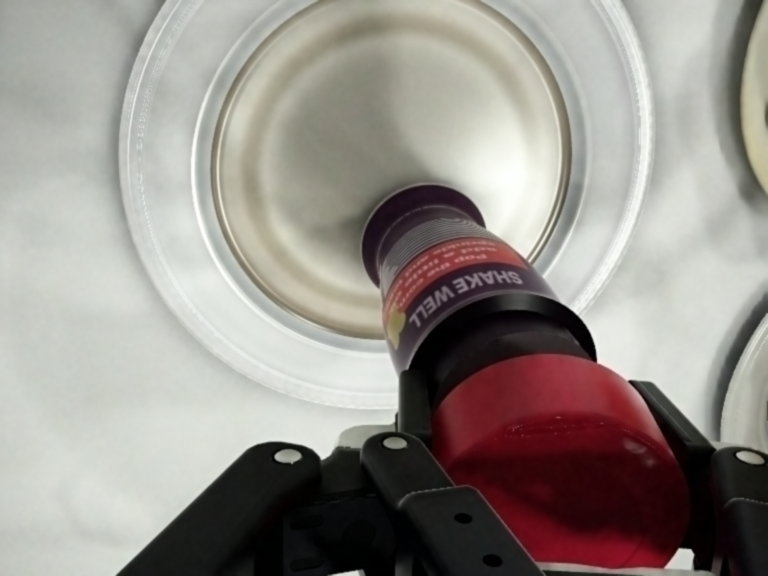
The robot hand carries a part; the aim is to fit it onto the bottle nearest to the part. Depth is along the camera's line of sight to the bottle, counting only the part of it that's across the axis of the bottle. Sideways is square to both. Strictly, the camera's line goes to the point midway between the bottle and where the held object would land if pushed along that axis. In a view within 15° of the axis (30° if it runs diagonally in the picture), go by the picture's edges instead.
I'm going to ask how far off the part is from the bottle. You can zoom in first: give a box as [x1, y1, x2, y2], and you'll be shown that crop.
[368, 176, 768, 576]
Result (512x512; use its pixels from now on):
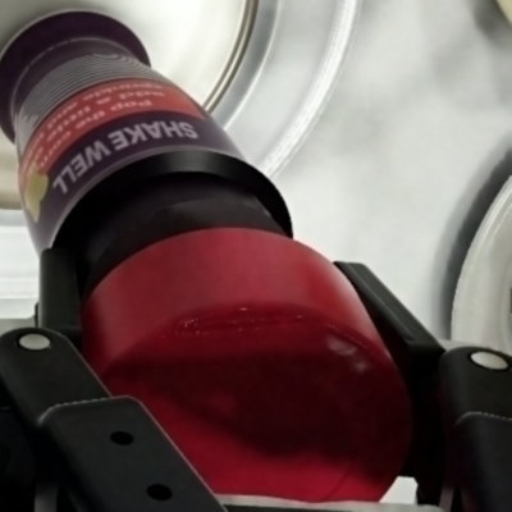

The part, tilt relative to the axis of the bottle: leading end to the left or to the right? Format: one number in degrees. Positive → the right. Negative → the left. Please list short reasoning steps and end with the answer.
Leading end at [217, 352]
20 mm back along its center line: [241, 439]
If it were straight, that would be at [265, 439]
The difference has a component of 21.0 px to the left
At about 6.75 px/mm, that's 21.0 / 6.75 = 3.1 mm
Its rear end leans asin(3.1 / 20) = 9° that way, so its leading end points to the right
Answer: +9

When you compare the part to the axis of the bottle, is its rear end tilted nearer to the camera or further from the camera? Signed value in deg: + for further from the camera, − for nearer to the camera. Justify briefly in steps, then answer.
Leading end at [217, 352]
20 mm back along its center line: [241, 439]
If it were straight, that would be at [265, 439]
The difference has a component of 9.4 px nearer to the camera
At about 4.71 px/mm, that's 9.4 / 4.71 = 2.0 mm
Its rear end leans asin(2.0 / 20) = 6° that way, so its leading end points further from the camera
Answer: -6
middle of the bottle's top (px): [191, 298]
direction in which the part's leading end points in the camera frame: [0.03, -0.42, 0.91]
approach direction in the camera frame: [-0.15, -0.43, 0.89]
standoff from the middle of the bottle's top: 15.1 mm
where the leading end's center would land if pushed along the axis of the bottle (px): [187, 300]
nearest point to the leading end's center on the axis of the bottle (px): [220, 351]
